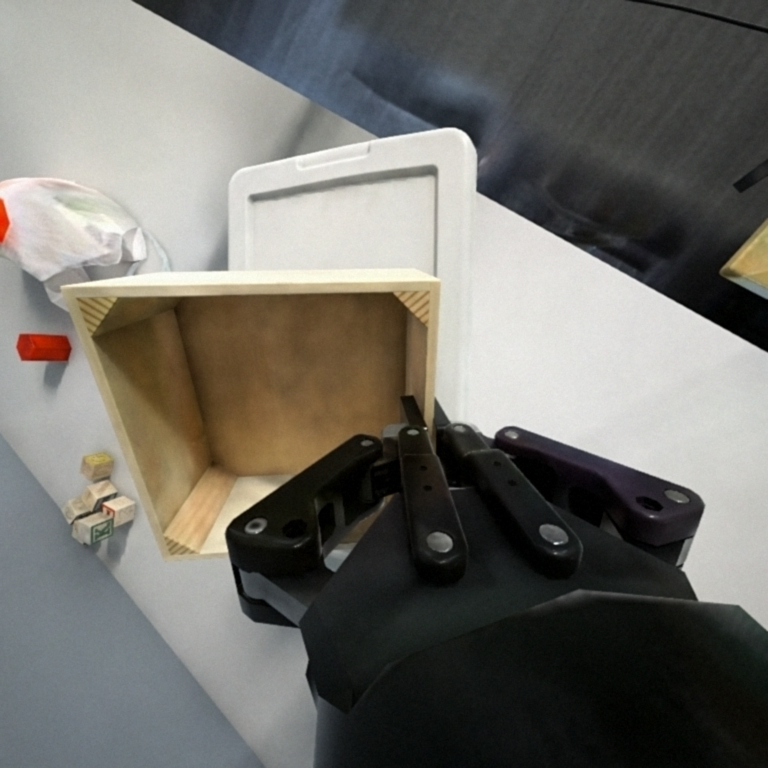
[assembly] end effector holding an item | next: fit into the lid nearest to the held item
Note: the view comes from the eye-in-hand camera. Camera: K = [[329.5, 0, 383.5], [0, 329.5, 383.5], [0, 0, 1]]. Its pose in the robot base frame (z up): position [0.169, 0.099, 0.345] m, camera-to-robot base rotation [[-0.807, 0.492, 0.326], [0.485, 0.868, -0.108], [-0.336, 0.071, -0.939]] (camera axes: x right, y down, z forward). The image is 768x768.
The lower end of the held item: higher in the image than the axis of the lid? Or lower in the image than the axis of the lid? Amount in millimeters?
lower, 4.2 mm
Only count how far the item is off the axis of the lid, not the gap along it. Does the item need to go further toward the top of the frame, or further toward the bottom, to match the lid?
Further toward the top
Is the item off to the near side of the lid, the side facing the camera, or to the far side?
near
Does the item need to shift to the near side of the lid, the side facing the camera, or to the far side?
far
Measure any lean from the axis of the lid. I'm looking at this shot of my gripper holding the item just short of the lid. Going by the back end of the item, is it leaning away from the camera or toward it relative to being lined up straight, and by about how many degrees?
Toward the camera, 22°
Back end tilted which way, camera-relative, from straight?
Toward the camera.
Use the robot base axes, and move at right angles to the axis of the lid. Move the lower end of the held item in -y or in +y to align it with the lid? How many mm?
-y, 8.9 mm
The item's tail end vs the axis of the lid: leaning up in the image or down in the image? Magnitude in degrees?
down, 21°
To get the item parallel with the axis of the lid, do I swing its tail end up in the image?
yes
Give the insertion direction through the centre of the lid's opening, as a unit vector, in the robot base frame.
[0.00, 0.00, -1.00]
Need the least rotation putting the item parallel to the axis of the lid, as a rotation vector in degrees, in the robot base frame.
[28, 10, 0]
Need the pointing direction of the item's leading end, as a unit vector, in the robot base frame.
[0.17, -0.47, -0.87]
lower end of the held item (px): x=303, y=386
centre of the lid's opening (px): x=329, y=376
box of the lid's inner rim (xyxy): [244, 164, 445, 580]
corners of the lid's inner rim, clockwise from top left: x=245, y=195, x=445, y=164, x=423, y=580, x=244, y=532
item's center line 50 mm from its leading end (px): x=286, y=429
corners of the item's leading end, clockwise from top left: x=158, y=272, x=414, y=268, x=409, y=470, x=213, y=480
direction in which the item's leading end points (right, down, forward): [-0.07, -0.39, 0.92]
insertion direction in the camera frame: [0.34, -0.07, 0.94]
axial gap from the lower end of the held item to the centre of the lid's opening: 55.3 mm
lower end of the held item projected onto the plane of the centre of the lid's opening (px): x=344, y=380
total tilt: 30°
